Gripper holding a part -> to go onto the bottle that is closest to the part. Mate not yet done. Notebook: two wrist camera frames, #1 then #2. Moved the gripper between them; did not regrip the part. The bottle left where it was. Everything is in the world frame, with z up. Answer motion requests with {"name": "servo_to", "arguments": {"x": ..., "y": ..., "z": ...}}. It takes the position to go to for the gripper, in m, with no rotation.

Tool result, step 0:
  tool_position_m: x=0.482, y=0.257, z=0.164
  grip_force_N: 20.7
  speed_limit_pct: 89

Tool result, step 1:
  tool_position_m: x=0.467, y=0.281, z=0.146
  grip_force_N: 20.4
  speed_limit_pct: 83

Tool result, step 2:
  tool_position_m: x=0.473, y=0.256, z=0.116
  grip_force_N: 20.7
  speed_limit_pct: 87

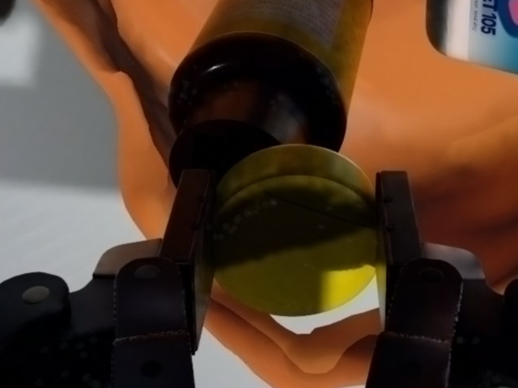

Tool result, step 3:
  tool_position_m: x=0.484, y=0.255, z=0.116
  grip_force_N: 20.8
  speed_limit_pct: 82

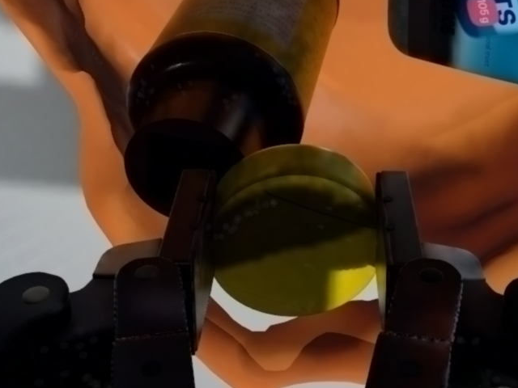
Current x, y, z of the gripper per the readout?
x=0.484, y=0.255, z=0.116
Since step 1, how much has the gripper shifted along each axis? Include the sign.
x=0.017, y=-0.026, z=-0.030
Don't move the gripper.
{"name": "servo_to", "arguments": {"x": 0.484, "y": 0.255, "z": 0.116}}
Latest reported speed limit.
82%
